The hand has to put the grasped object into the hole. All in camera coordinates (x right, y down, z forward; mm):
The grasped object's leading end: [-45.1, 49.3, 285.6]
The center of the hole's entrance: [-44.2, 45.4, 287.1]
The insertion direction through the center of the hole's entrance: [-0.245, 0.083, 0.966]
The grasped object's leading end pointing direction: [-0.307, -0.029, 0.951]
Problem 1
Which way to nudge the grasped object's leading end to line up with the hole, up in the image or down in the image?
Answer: up
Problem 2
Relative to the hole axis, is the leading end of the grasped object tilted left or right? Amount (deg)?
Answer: left, 4°
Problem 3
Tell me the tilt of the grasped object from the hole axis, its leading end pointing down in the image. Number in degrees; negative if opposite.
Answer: -6
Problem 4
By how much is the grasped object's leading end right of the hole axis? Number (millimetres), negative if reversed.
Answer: -1.2
